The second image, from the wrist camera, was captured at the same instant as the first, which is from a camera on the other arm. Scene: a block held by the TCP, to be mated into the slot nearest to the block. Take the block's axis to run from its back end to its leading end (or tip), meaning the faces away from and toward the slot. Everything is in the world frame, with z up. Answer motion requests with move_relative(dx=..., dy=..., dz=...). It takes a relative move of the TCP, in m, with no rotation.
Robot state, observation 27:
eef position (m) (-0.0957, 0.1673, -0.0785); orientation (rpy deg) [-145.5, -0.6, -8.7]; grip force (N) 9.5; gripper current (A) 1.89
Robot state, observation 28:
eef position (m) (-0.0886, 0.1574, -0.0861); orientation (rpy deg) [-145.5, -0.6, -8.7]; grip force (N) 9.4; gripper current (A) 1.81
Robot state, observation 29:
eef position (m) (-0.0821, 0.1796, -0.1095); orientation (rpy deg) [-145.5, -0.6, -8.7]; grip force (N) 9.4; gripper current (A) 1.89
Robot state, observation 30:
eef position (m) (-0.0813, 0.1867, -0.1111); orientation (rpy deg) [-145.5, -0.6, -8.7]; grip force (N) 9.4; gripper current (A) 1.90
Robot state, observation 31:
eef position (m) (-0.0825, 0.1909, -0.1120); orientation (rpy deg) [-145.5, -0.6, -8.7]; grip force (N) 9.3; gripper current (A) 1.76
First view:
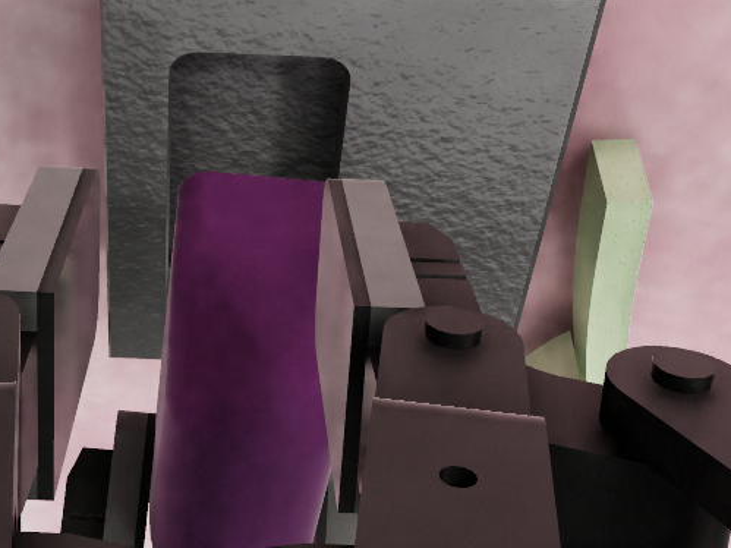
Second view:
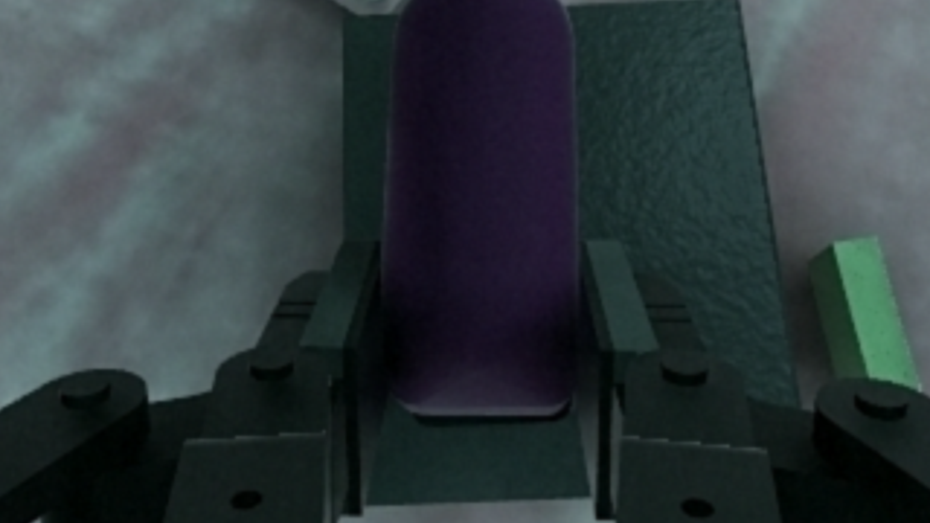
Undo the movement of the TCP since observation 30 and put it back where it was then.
move_relative(dx=0.0012, dy=-0.0042, dz=0.0009)

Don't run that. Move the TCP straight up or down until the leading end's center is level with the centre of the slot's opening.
move_relative(dx=0.0000, dy=0.0000, dz=-0.0260)
